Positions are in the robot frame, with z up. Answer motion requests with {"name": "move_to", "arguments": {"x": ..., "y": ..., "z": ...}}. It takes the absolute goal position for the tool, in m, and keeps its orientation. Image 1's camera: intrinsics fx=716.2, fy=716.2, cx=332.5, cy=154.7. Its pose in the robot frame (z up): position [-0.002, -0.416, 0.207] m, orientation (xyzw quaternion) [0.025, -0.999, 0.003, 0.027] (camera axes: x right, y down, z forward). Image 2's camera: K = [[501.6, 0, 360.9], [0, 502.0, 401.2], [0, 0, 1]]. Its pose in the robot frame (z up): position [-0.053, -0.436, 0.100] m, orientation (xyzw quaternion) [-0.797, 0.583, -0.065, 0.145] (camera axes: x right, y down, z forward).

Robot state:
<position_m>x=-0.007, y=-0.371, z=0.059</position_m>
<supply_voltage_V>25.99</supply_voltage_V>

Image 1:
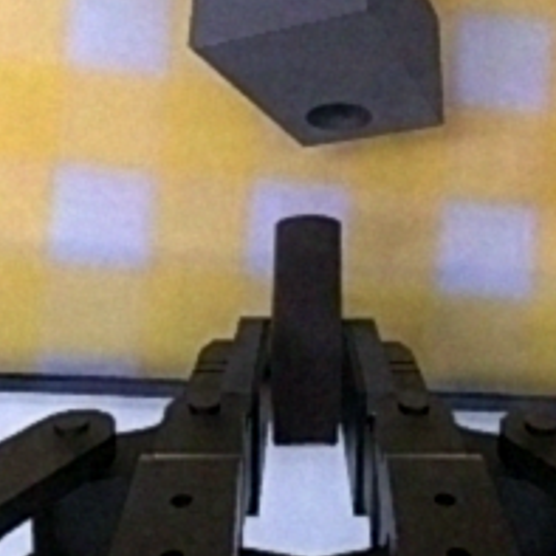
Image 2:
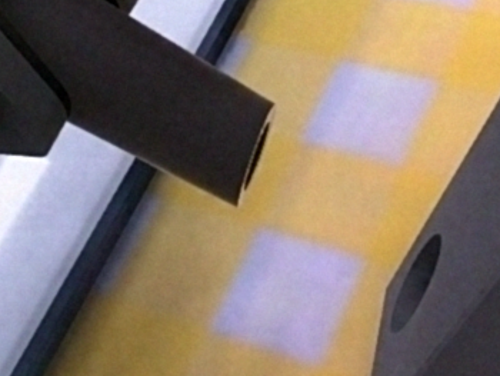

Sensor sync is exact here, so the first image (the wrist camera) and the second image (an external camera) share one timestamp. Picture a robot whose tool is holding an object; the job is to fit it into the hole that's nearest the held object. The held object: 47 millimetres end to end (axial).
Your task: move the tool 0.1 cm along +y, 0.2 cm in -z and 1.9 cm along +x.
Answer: {"name": "move_to", "arguments": {"x": 0.012, "y": -0.370, "z": 0.057}}
